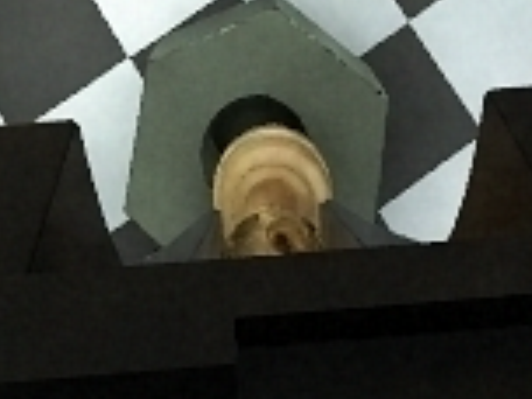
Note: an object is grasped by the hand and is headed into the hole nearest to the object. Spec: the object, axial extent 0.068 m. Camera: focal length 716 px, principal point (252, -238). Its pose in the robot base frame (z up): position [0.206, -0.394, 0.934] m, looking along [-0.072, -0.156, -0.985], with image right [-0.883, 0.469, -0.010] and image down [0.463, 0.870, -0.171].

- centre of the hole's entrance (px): (257, 155)
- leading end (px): (273, 186)
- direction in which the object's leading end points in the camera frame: [0.02, 0.18, 0.98]
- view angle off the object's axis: 20°
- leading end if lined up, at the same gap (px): (257, 179)
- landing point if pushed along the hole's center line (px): (272, 161)
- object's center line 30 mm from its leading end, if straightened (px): (276, 247)
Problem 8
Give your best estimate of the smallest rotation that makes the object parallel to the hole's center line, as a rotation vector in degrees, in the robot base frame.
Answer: [-1, -1, 0]
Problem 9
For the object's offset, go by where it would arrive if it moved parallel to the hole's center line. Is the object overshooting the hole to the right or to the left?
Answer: right
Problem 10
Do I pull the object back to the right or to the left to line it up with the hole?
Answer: left
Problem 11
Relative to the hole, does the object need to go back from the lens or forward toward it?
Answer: Forward toward the lens, 1.5 mm.
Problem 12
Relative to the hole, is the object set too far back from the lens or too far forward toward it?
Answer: Too far back from the lens, 1.5 mm.
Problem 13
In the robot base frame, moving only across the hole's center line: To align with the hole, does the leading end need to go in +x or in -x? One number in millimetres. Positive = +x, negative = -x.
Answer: 2.8
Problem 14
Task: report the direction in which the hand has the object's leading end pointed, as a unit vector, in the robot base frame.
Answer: [-0.01, 0.01, -1.00]
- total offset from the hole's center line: 4.2 mm
